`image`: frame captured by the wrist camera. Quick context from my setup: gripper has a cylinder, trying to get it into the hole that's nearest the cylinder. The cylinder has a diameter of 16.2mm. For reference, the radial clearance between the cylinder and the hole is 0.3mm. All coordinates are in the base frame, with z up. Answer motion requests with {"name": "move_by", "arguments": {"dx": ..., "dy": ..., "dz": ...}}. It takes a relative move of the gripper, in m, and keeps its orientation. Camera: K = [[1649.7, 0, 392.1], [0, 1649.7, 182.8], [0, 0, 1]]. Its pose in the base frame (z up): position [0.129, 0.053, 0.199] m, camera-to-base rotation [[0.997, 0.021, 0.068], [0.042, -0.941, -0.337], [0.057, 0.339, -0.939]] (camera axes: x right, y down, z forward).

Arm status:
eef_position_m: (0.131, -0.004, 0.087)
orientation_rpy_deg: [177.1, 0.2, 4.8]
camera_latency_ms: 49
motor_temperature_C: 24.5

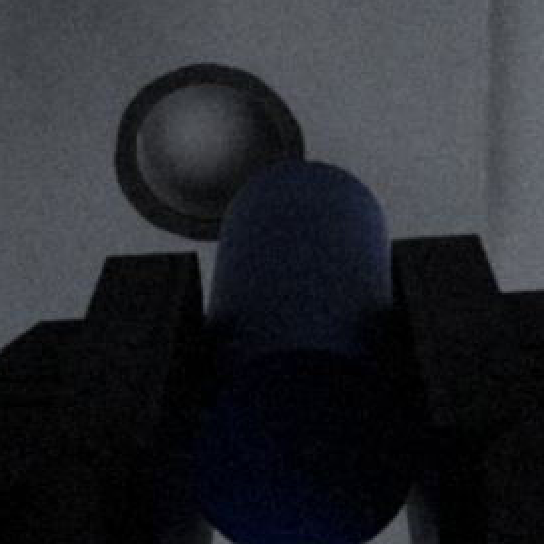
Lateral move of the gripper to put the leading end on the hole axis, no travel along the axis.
{"name": "move_by", "arguments": {"dx": -0.011, "dy": -0.003, "dz": 0.000}}
